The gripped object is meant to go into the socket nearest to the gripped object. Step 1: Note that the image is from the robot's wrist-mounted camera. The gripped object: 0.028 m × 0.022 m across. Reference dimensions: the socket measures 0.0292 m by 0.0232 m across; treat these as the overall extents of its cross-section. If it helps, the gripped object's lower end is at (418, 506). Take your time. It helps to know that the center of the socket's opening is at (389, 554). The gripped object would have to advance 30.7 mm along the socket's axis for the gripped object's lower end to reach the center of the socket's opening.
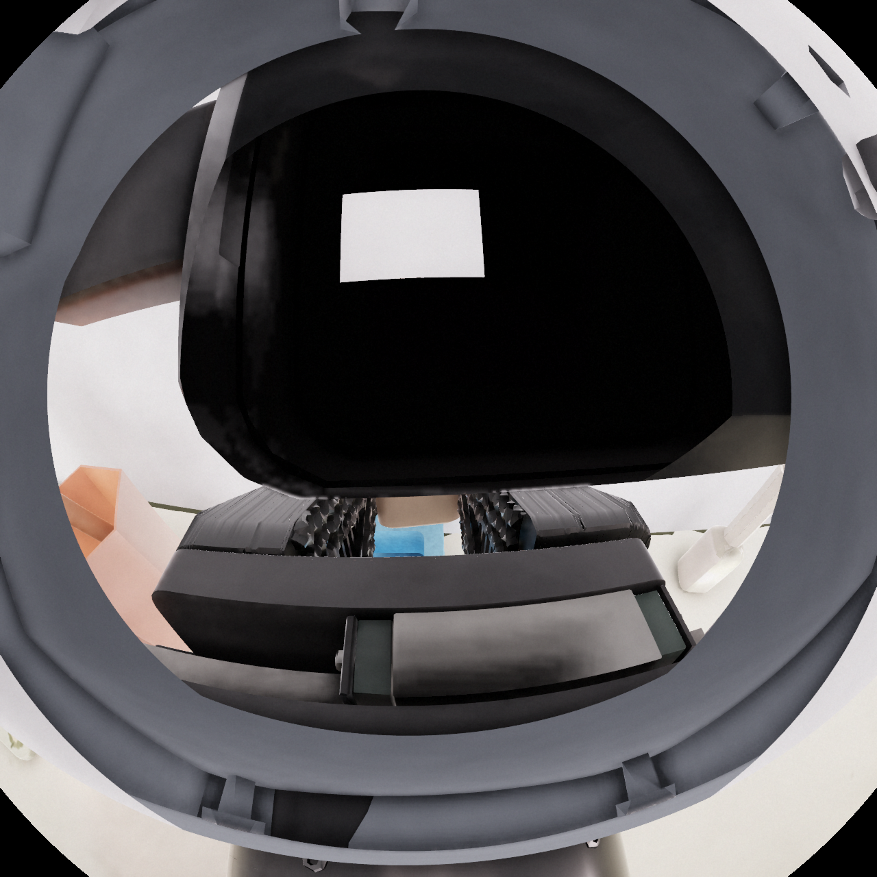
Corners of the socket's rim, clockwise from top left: (357, 530), (424, 530), (424, 580), (351, 579)
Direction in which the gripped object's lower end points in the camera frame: [0.01, 0.83, 0.55]
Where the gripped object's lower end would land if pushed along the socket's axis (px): (421, 548)
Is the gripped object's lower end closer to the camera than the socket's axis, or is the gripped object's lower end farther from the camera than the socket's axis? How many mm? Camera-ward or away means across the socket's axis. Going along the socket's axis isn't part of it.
Farther, 1.0 mm
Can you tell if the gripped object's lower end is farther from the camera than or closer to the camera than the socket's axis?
Farther
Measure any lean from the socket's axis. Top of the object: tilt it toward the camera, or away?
Toward
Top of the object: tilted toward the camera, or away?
Away
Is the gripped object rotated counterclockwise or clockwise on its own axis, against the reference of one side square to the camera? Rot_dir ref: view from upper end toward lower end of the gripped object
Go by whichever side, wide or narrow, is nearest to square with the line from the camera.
Counterclockwise
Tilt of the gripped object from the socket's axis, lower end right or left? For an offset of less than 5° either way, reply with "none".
none
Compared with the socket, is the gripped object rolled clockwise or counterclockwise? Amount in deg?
Counterclockwise, 7°
